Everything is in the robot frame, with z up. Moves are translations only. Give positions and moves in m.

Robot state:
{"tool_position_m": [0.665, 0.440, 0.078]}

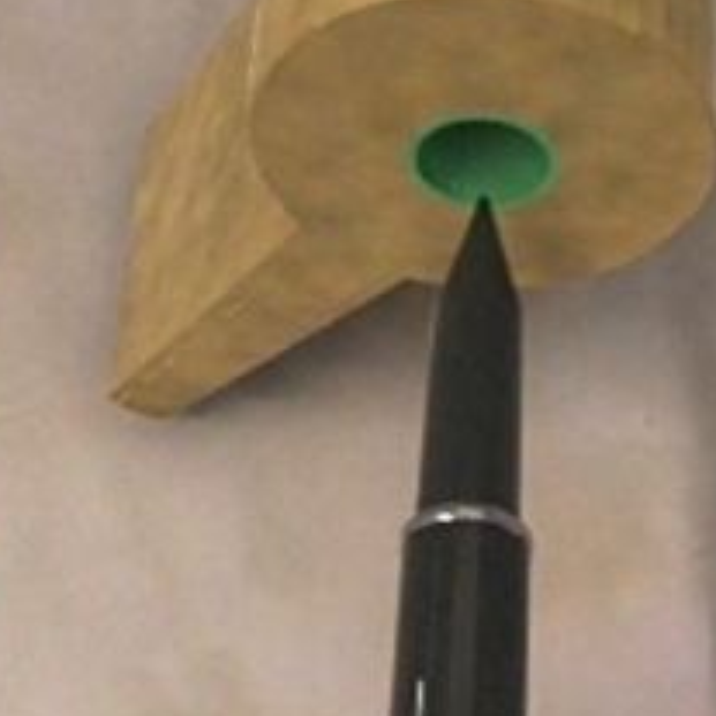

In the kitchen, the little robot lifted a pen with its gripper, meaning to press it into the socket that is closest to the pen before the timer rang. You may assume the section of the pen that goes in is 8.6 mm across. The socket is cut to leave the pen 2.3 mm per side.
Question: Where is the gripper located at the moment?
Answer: [0.665, 0.440, 0.078]

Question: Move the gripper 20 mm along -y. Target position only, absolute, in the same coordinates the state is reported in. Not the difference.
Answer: [0.665, 0.420, 0.078]
